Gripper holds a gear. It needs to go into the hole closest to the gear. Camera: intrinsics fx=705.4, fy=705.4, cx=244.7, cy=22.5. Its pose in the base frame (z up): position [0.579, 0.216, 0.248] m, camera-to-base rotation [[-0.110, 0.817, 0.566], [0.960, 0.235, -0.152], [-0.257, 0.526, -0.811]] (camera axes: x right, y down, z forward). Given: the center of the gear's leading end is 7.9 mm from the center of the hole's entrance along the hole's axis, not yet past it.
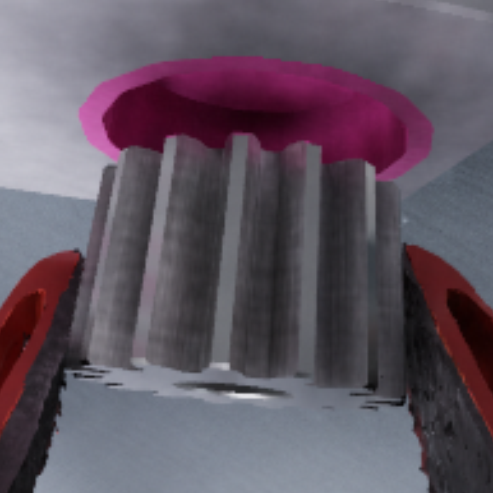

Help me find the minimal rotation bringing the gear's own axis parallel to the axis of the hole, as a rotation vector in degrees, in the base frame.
[-1, 1, 0]
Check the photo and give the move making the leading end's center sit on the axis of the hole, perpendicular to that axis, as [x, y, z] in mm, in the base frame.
[0.2, 0.1, -0.1]
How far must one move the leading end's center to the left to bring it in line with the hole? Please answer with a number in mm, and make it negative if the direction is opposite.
0
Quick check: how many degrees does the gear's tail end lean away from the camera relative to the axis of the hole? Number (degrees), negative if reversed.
-1
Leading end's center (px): (250, 191)
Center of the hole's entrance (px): (254, 141)
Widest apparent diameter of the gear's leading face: 297 px
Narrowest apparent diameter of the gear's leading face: 102 px
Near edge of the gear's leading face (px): (254, 131)
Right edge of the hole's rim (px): (406, 151)
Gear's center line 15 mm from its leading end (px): (241, 301)
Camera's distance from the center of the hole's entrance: 10.7 cm
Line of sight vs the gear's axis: 71°
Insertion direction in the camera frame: [0.06, -0.85, 0.53]
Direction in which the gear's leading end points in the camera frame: [0.08, -0.84, 0.54]
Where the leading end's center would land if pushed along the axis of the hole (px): (253, 140)
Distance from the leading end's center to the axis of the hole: 0 mm
